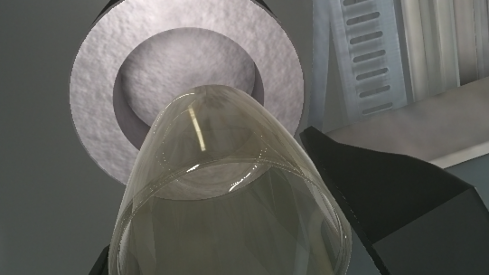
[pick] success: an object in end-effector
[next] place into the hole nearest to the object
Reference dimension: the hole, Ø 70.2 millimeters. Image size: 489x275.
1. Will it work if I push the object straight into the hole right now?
Not yet. Move the object 8.6 mm left and 13.9 mm toward the camera. Then slide it straight in.
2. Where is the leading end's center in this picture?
[211, 139]
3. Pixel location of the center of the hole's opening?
[189, 100]
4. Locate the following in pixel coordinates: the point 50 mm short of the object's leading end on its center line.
[222, 205]
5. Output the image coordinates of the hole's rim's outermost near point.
[183, 27]
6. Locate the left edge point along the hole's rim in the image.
[113, 107]
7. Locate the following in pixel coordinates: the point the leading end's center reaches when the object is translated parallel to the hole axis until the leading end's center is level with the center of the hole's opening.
[210, 126]
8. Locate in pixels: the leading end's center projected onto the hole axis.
[190, 112]
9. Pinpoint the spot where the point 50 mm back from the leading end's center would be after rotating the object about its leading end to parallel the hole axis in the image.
[219, 203]
